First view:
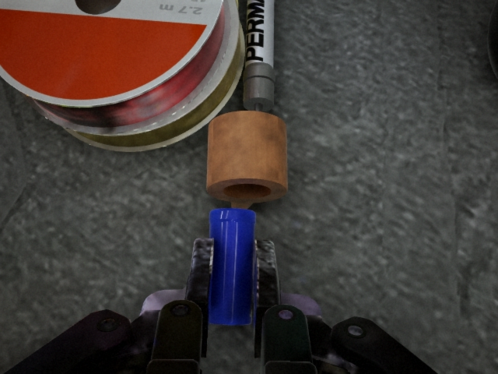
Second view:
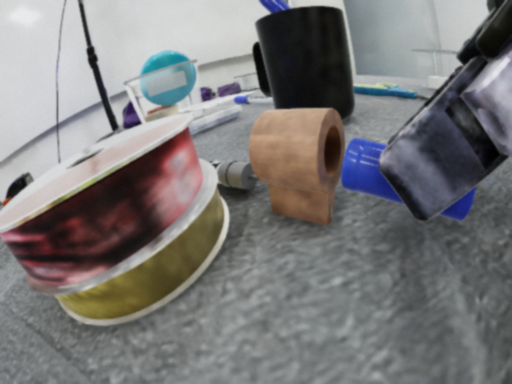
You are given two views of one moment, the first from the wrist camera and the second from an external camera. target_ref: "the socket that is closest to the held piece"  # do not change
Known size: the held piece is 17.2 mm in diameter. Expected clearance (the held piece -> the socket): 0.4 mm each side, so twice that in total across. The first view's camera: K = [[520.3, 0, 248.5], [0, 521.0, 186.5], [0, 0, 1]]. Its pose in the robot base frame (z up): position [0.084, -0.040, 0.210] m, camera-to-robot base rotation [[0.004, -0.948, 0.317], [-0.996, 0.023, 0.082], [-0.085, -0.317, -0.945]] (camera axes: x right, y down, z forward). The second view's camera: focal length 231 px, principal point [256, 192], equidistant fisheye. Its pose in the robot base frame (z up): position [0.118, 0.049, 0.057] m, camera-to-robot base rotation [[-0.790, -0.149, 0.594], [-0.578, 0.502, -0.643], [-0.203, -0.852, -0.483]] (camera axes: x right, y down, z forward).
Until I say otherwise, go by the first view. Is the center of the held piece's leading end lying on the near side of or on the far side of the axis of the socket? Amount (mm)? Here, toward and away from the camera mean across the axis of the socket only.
2.0 mm to the far side
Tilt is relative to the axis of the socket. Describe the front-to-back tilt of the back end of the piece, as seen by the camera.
Leaning away from the camera
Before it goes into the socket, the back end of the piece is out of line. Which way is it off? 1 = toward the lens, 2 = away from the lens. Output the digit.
2
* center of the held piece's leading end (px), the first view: [232, 211]
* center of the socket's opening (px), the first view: [247, 191]
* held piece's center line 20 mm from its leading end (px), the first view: [231, 265]
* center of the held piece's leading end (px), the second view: [348, 162]
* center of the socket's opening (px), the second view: [333, 150]
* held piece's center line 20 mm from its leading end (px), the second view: [408, 178]
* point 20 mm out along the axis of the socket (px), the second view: [389, 156]
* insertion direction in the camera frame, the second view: [-0.79, -0.15, 0.59]
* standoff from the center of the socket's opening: 7.1 mm
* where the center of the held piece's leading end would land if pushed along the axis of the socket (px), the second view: [328, 160]
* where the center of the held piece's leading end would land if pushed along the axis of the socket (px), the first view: [233, 193]
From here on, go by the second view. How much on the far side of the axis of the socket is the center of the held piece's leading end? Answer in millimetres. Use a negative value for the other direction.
-4.4
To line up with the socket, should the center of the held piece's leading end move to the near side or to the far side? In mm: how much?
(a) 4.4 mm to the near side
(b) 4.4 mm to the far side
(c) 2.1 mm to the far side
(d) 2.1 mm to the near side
b
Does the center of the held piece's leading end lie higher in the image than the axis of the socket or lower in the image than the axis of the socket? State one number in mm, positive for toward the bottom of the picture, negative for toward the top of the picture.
3.5
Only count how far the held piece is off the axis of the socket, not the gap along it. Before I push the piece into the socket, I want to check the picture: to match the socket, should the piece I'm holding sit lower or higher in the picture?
higher
